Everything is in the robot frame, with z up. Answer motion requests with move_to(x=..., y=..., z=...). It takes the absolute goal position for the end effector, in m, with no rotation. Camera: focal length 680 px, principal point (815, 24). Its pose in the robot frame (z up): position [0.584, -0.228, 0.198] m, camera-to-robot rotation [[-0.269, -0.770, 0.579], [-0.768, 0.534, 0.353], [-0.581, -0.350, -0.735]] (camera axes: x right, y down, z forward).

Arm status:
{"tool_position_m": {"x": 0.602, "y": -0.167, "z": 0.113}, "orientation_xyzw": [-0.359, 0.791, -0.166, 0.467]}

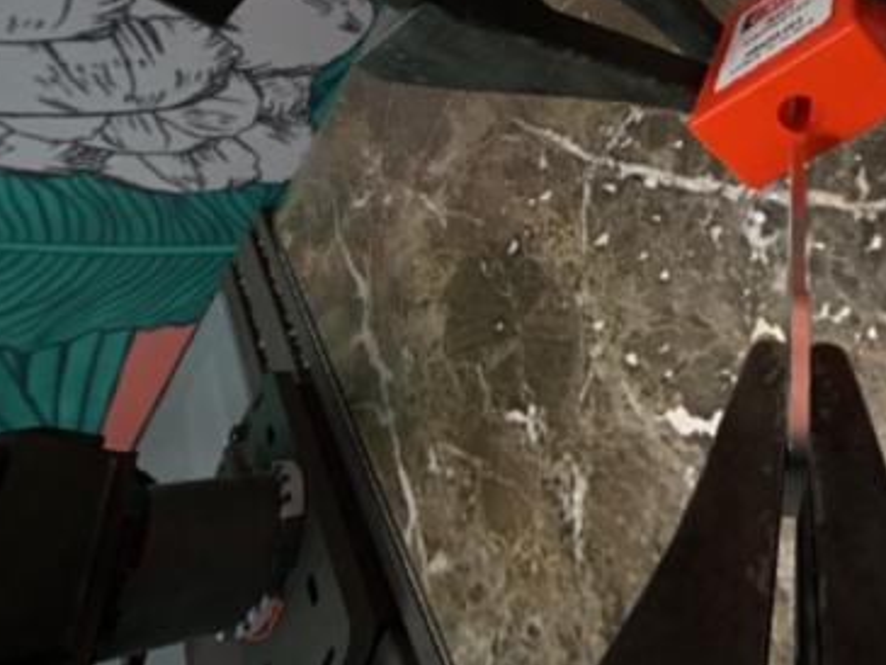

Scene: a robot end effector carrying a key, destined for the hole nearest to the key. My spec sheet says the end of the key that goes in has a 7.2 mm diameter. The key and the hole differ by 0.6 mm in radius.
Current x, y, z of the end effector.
{"x": 0.602, "y": -0.167, "z": 0.113}

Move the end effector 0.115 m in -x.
move_to(x=0.487, y=-0.167, z=0.113)

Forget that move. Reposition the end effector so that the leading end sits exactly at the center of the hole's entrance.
move_to(x=0.606, y=-0.171, z=0.115)
